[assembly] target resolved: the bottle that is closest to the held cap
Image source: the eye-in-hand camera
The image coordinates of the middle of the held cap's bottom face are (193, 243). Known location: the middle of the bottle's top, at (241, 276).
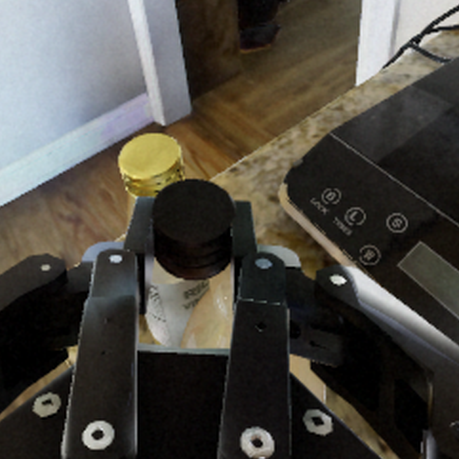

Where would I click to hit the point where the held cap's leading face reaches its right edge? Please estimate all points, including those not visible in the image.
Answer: (234, 240)
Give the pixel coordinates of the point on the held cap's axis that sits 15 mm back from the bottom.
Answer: (193, 215)
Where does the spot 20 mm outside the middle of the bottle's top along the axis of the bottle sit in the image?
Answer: (237, 244)
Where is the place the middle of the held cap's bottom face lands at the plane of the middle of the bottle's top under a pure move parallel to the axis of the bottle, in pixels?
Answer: (200, 282)
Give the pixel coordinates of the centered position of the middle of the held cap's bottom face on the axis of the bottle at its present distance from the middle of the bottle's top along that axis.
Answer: (236, 236)
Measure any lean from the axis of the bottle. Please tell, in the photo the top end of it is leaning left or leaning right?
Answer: right
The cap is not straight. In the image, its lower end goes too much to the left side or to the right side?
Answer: left
